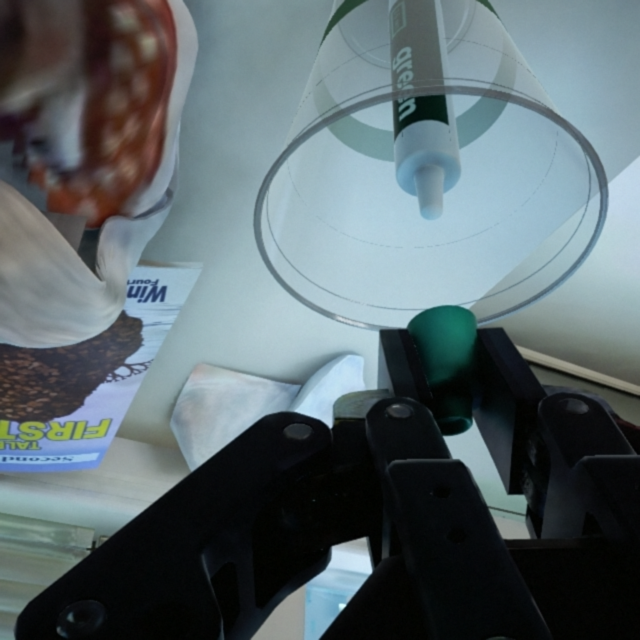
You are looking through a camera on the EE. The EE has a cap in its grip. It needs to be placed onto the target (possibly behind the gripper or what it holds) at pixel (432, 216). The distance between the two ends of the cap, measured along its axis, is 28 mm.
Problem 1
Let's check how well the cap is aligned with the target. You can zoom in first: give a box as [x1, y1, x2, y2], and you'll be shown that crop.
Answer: [290, 160, 620, 490]
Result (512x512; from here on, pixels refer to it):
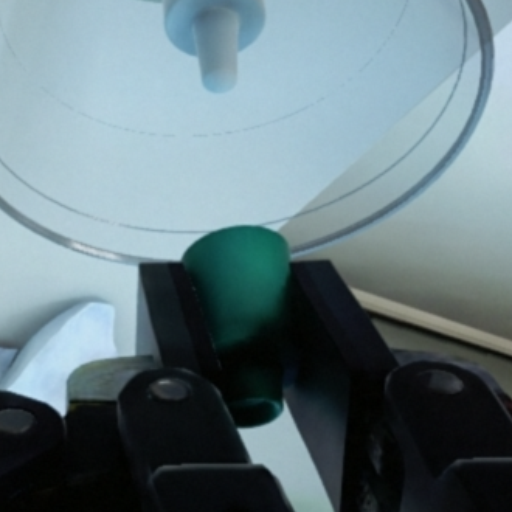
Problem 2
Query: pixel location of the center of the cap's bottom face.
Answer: [233, 255]
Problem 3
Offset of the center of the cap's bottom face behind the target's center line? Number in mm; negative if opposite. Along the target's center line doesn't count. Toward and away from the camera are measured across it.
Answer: 7.1
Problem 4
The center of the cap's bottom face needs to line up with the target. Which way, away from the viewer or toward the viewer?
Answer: Toward
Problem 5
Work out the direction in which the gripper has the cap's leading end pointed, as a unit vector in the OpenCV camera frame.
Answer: [0.02, -0.81, 0.58]
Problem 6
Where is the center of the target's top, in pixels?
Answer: [220, 87]
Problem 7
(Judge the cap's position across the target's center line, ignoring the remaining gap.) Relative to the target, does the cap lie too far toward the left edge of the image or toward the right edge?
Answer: It lies too far toward the left edge.
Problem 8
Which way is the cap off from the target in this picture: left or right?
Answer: left
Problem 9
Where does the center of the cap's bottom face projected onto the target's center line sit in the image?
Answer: [234, 228]
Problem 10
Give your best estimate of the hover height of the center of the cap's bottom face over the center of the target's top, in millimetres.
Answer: 29.8 mm
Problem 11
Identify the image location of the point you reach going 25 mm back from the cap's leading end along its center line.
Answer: [246, 397]
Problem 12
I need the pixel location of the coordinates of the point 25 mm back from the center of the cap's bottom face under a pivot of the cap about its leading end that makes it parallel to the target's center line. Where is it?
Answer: [247, 397]
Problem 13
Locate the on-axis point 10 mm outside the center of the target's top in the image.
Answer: [225, 131]
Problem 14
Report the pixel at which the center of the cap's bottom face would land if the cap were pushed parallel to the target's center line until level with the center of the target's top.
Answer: [219, 116]
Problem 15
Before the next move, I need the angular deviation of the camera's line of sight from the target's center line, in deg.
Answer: 46°
